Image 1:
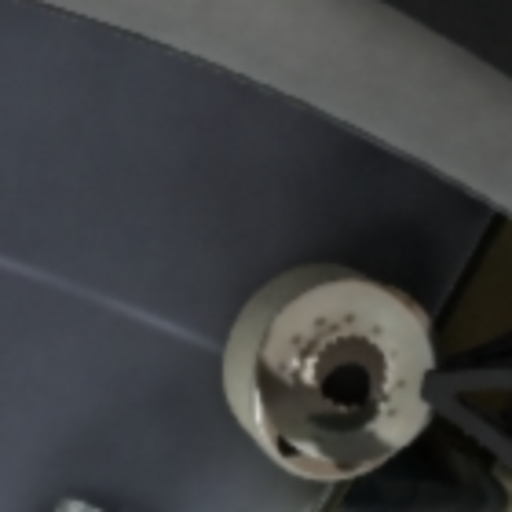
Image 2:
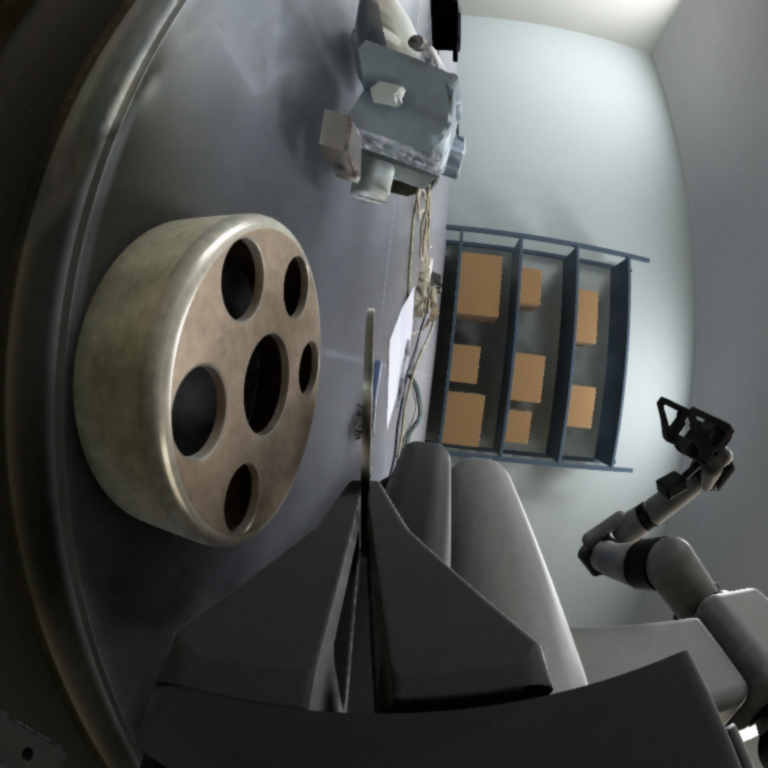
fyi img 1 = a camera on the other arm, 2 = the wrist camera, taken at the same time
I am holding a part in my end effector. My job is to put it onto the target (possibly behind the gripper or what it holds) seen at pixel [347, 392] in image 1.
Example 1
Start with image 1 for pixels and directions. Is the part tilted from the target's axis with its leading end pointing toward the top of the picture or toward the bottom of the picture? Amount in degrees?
up, 7°
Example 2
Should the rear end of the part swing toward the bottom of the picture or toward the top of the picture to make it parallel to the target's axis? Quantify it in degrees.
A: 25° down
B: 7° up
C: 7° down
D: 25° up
B
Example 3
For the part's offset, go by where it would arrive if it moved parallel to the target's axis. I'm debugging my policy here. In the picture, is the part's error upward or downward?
Upward
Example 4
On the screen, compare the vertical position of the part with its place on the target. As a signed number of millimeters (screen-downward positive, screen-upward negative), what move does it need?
+9 mm
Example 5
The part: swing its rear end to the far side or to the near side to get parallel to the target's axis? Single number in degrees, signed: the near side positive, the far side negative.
-9
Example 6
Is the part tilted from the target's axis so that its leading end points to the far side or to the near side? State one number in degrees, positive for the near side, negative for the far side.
-9
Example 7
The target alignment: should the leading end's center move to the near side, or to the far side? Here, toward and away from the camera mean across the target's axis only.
far side
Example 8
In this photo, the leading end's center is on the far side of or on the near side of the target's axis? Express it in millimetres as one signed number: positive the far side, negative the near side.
-32
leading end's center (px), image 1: [351, 372]
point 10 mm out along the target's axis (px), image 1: [359, 403]
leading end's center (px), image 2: [365, 433]
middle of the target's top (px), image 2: [269, 384]
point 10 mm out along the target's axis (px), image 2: [299, 388]
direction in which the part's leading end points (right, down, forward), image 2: [-1.00, -0.02, -0.03]
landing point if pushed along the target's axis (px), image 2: [299, 423]
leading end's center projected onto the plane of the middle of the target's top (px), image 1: [319, 342]
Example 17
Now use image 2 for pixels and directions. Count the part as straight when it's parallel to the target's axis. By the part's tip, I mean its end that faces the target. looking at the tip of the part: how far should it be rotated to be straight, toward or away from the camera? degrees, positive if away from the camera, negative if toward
+10°
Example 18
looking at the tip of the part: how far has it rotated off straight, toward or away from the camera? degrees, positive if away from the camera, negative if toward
-10°
